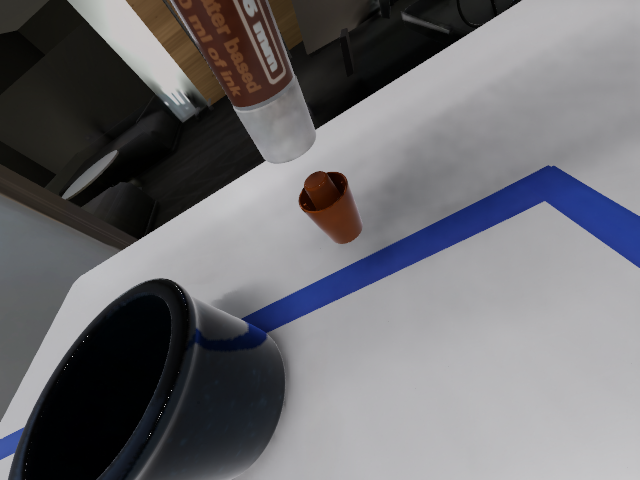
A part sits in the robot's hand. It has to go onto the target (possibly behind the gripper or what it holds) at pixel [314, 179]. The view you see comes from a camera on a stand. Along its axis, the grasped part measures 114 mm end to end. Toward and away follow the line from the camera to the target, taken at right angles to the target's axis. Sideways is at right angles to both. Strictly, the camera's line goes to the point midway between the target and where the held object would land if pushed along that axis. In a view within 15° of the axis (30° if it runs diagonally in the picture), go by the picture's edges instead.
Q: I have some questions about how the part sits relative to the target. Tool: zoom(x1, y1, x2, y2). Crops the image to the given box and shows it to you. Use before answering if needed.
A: zoom(200, 20, 380, 200)
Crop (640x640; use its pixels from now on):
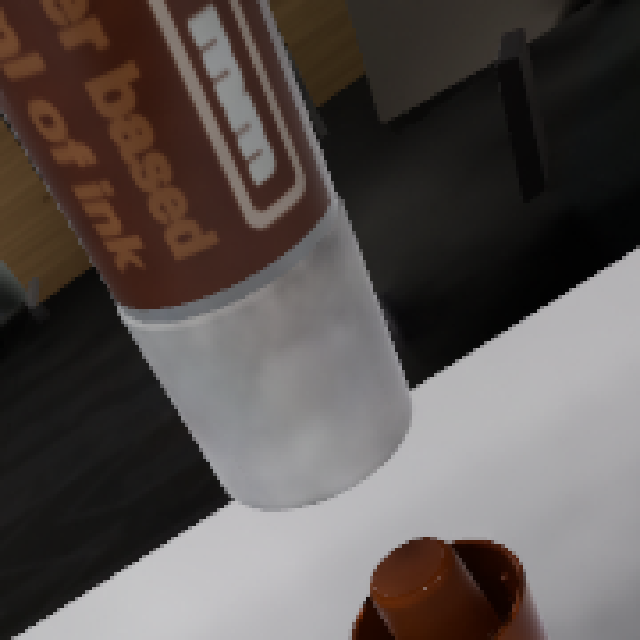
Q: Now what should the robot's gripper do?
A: Tilt the part's rear end 6° left and 5° away from the camera, pivoting on its bottom. Move the part 0.9 mm right and 5.6 mm toward the camera. Then slide it straight on.
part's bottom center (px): (316, 440)
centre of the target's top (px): (407, 567)
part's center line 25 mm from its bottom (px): (158, 107)
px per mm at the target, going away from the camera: 6.3
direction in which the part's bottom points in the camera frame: [0.30, 0.53, 0.79]
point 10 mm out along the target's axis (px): (354, 480)
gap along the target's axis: 12.0 mm
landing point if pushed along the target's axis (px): (381, 543)
